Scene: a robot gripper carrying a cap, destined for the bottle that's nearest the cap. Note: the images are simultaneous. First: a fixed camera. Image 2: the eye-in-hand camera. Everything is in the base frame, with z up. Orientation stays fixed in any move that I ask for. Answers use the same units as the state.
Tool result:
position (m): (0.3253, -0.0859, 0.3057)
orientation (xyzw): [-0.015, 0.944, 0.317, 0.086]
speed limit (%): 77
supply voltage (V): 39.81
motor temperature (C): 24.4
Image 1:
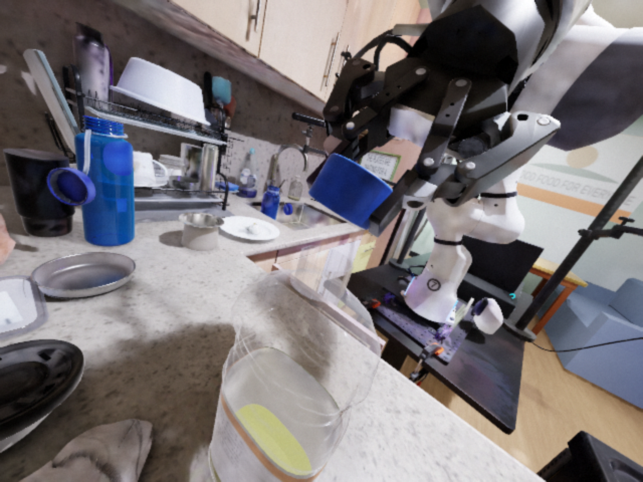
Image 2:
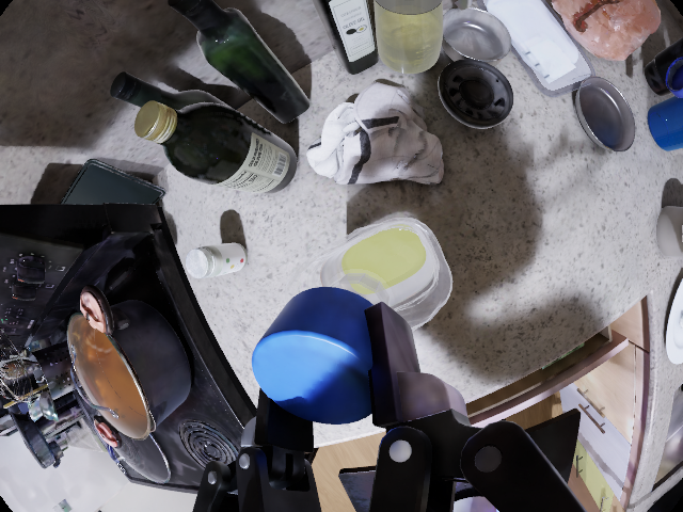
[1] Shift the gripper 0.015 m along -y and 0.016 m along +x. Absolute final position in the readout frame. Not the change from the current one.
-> (0.3413, -0.1009, 0.3057)

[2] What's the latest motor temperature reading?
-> 24.4 C
